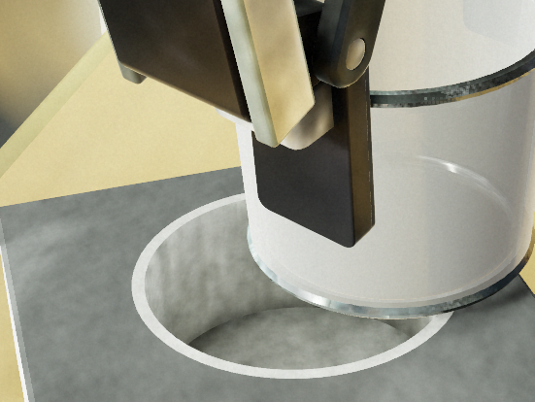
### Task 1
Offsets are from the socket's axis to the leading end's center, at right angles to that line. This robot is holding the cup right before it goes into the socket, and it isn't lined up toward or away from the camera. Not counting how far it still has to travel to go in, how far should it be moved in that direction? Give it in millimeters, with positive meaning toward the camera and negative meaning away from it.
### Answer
+9.9 mm
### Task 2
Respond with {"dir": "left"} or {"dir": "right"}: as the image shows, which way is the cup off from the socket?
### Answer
{"dir": "right"}
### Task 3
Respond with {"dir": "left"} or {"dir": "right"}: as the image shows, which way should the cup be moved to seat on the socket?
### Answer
{"dir": "left"}
